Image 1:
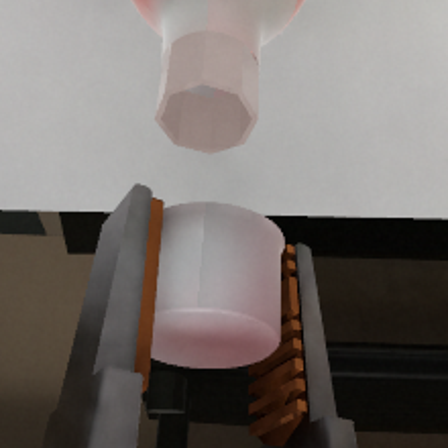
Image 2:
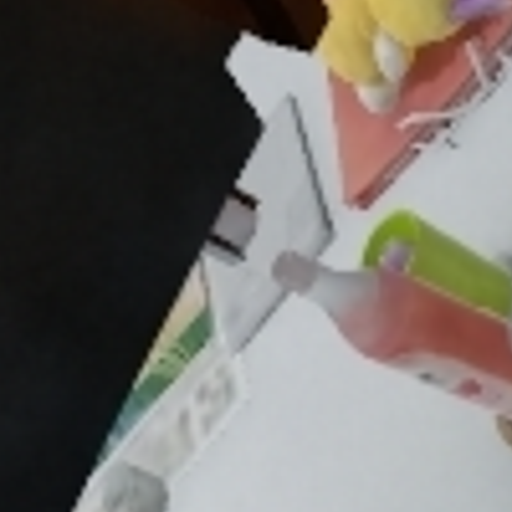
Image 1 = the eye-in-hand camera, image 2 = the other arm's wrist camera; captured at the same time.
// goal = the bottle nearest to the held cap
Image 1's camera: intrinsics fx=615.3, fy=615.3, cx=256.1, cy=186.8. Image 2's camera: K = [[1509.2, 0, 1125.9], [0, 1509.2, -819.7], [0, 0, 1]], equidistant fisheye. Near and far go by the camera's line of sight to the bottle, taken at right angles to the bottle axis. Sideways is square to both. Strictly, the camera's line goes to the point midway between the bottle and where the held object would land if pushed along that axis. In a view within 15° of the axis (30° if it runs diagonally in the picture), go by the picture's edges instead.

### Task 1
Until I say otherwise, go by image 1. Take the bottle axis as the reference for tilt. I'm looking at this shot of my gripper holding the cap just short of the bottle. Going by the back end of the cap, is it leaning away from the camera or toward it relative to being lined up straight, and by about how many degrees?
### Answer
Away from the camera, 4°
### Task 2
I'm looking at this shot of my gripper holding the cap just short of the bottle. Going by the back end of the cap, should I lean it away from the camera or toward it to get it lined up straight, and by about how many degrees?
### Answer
Toward the camera, 4°
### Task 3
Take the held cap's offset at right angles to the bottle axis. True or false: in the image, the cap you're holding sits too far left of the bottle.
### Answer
False
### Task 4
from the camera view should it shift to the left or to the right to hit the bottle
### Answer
to the left
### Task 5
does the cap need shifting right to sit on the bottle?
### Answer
no
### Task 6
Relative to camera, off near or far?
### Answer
Far
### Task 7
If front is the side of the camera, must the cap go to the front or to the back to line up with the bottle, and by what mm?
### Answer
To the front, 7 mm.
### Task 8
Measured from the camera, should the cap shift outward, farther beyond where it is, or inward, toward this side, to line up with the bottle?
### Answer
Inward
